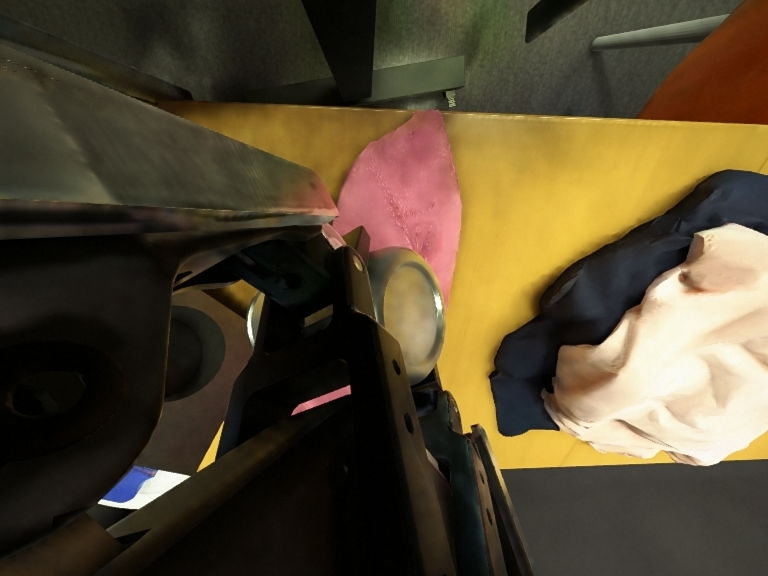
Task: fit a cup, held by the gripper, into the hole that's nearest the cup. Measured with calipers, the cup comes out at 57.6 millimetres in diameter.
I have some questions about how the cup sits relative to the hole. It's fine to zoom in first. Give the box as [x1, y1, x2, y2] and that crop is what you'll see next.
[20, 110, 480, 570]
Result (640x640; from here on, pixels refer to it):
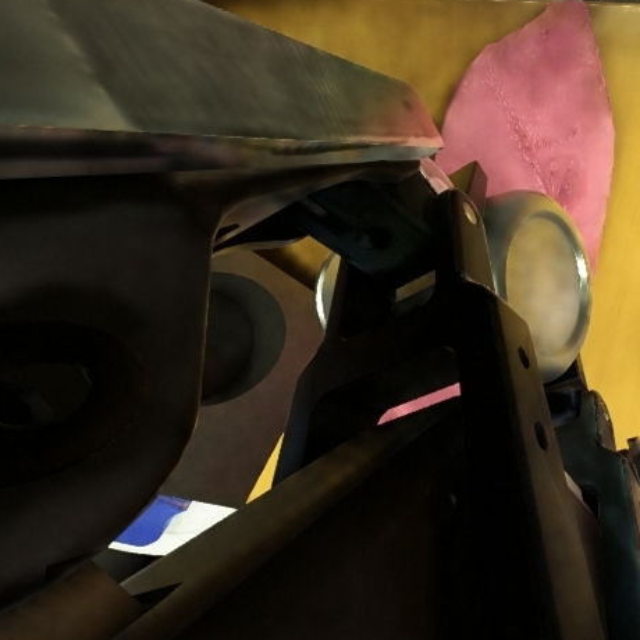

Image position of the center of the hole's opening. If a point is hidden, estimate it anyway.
[217, 335]

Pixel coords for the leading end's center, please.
[386, 293]

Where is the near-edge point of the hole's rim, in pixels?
[122, 361]

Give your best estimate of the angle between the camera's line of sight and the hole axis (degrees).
20°

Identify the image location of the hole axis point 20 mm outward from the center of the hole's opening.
[236, 329]

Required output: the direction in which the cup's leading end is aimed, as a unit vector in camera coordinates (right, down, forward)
[-0.76, 0.12, 0.64]

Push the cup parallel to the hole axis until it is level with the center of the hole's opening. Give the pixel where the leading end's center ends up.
[279, 323]

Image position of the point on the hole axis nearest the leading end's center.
[324, 304]

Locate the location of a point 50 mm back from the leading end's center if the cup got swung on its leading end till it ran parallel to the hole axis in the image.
[482, 267]

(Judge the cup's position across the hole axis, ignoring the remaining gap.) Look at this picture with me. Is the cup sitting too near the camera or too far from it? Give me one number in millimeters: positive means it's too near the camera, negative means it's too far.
-28 mm

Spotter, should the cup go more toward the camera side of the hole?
Yes

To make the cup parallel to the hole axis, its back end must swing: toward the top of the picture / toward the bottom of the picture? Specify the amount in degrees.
Up, 6°

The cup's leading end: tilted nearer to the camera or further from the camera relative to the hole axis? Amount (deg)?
Further, 12°

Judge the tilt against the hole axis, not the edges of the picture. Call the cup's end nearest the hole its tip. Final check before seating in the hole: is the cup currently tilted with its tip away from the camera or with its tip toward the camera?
It is tilted with its tip 12° away from the camera.
